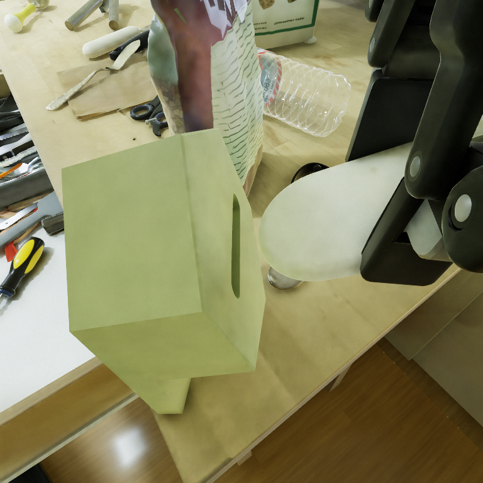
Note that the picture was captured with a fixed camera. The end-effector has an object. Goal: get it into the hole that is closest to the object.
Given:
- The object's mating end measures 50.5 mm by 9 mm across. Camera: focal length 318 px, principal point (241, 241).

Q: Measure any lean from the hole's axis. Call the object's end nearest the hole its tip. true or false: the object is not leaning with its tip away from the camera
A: false
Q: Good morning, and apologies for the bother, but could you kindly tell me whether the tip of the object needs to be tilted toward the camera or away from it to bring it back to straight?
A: Toward
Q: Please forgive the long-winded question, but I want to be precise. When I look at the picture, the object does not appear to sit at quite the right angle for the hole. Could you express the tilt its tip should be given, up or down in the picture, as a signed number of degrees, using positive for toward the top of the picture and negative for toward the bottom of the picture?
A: +3°
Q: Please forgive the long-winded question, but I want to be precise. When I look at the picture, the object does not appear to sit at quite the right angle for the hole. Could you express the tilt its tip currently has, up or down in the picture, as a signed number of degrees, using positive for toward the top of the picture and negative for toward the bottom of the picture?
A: -3°
